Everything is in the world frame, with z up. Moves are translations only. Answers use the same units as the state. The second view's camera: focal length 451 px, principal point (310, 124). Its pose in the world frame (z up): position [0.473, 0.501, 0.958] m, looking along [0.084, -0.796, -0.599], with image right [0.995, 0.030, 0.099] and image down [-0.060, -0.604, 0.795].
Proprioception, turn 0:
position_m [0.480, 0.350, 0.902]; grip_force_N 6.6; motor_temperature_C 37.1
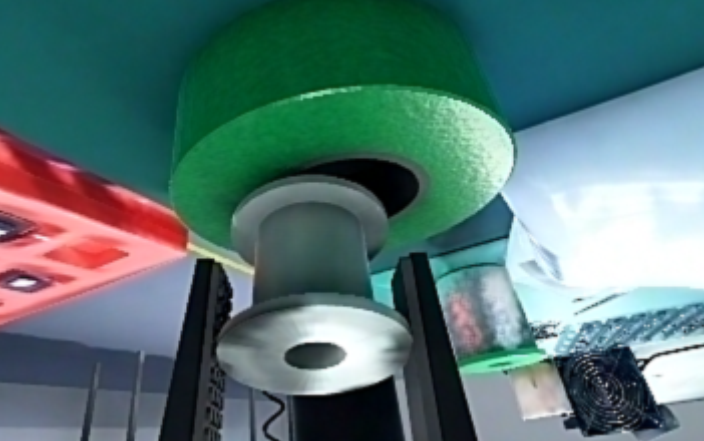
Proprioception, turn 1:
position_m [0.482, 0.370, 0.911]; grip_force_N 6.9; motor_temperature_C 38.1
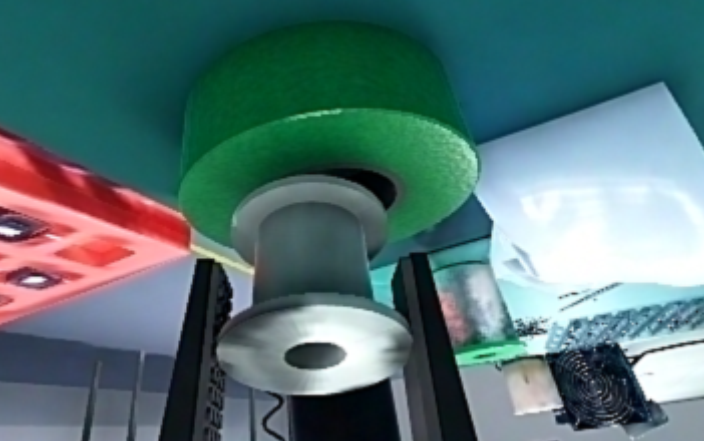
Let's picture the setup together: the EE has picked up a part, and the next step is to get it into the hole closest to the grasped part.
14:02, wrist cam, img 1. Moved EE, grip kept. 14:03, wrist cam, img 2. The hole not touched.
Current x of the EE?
0.482

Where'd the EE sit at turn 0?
[0.480, 0.350, 0.902]
